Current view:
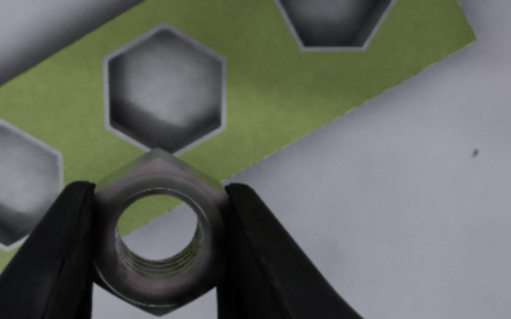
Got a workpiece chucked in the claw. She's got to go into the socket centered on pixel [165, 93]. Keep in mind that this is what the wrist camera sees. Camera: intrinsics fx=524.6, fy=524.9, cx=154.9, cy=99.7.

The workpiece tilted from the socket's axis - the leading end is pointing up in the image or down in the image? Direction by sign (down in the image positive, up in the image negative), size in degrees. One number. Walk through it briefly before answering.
Leading end at (157, 218)
10 mm back along its center line: (158, 236)
If it were straight, that would be at (157, 241)
The difference has a component of 4.6 px up in the image
At about 5.74 px/mm, that's 4.6 / 5.74 = 0.8 mm
Its back end leans asin(0.8 / 10) = 5° that way, so its leading end points down in the image
=> +5
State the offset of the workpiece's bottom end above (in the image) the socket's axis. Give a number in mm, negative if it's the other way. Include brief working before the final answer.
Leading end at (157, 218), socket at (165, 93)
Gap along the axis ≈ 34.5 mm
Pushed straight in, it lands at (157, 166)
Its miss has a component of 72.6 px down in the image
Scale that way ≈ 3.98 px/mm
Offset = 72.6 / 3.98 = 18.2 mm
=> -18.2
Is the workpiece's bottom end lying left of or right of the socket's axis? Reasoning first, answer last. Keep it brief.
Leading end at (157, 218), socket at (165, 93)
Gap along the axis ≈ 34.5 mm
Pushed straight in, it lands at (157, 166)
Its miss has a component of 7.9 px left
Scale that way ≈ 4.06 px/mm
Offset = 7.9 / 4.06 = 1.9 mm
=> left
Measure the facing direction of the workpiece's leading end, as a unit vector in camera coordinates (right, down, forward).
[-0.01, -0.07, 1.00]
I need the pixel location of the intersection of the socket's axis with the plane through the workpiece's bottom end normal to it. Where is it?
(168, 121)
